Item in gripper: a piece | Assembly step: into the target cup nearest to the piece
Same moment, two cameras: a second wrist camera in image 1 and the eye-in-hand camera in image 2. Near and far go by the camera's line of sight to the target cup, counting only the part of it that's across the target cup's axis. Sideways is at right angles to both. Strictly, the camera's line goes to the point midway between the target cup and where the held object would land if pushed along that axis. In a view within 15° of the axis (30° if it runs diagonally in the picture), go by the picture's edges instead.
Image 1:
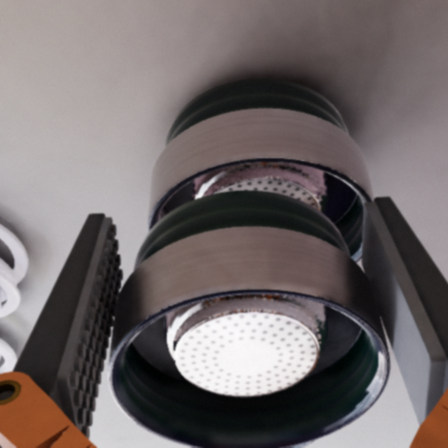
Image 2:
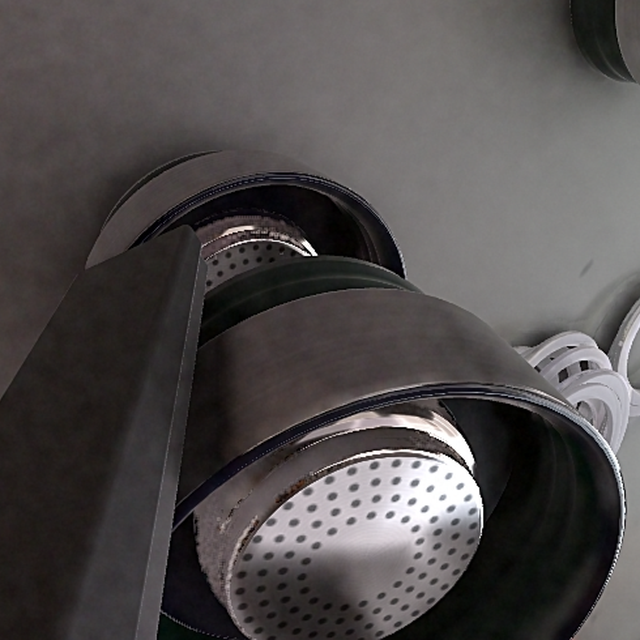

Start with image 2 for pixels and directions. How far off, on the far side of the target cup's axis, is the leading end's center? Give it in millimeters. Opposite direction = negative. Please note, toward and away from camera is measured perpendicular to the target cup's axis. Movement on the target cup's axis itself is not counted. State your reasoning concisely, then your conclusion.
Image 2: leading end at [297, 399], target cup at [264, 338]
Image 1: leading end at [242, 267], target cup at [262, 236]
Let g be the gap along the axis, d the offset away from image 2's camera, and s the offset to the right in image 2
s ≈ -1.3 mm
In image 2 it looks 12.2 mm out along the axis: 0.63 g + 0.78 d + 0.01 s = 12.2
In image 1 it looks 8.5 mm out along the axis: 0.81 g - 0.02 d + 0.58 s = 8.5
Solving: g = 11.6 mm, d = 6.3 mm
=> 6.3
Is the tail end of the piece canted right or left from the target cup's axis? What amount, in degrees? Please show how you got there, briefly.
Leading end at [297, 399]
30 mm back along its center line: [361, 560]
If it were straight, that would be at [391, 542]
The difference has a component of 35.3 px left
At about 7.74 px/mm, that's 35.3 / 7.74 = 4.6 mm
Its tail end leans asin(4.6 / 30) = 9° that way, so its leading end points right
=> Left, 9°
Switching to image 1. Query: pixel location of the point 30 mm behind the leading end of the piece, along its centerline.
[247, 357]
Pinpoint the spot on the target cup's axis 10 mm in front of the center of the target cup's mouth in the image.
[264, 264]
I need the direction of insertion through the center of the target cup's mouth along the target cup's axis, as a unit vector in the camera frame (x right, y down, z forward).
[-0.02, -0.75, 0.66]
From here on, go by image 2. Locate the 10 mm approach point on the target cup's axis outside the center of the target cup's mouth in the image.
[284, 367]
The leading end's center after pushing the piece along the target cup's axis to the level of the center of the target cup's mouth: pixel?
[272, 363]
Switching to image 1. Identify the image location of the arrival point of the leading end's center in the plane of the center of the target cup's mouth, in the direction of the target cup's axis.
[240, 234]
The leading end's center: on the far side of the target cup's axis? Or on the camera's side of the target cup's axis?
Camera's side
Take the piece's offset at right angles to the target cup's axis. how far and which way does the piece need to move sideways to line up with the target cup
6.4 mm right
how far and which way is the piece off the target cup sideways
6.4 mm left
